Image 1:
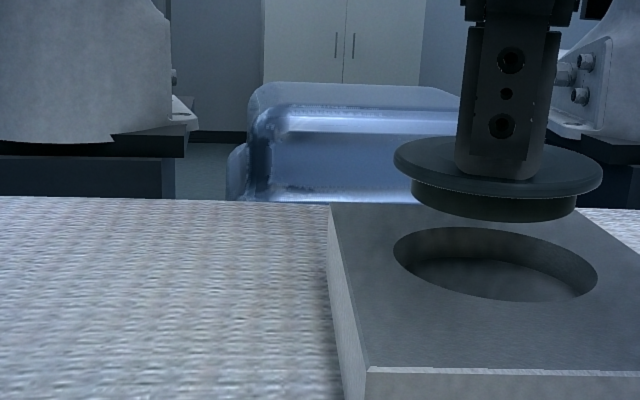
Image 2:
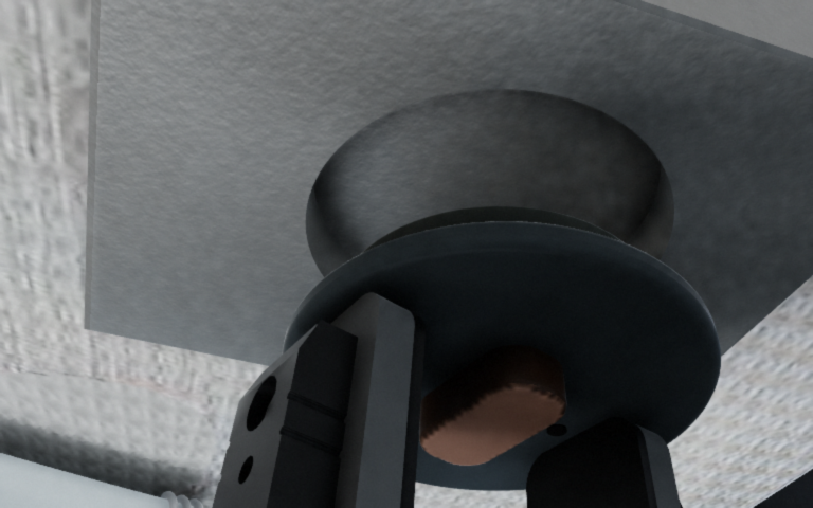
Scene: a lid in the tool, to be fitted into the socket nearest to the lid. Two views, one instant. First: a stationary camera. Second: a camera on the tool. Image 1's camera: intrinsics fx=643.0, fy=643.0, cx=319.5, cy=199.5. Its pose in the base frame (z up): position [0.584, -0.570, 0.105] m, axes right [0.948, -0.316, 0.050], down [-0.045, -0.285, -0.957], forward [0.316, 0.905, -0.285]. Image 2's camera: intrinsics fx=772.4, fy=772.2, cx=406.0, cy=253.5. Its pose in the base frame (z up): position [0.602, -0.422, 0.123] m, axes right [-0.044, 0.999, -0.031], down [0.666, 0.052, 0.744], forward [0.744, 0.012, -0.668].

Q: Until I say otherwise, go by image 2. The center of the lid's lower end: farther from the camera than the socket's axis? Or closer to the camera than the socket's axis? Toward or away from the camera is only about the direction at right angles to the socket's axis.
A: Closer
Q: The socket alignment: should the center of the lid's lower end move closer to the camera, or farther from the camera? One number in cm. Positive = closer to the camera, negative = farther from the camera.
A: -0.39
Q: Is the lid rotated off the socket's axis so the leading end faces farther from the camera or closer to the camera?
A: Farther
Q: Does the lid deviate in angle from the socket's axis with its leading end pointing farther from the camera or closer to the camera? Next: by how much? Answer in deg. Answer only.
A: Farther, 2°
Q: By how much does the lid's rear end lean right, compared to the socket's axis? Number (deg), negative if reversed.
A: -1
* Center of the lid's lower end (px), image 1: (490, 196)
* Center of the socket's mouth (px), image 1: (491, 259)
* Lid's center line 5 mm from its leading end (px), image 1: (492, 181)
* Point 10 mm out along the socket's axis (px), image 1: (495, 229)
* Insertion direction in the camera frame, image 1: [-0.05, 0.96, 0.28]
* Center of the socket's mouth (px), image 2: (486, 238)
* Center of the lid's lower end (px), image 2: (492, 322)
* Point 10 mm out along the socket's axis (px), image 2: (488, 282)
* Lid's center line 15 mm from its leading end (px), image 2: (496, 406)
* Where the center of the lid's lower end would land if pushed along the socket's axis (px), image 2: (487, 222)
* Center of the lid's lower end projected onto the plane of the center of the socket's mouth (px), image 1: (482, 260)
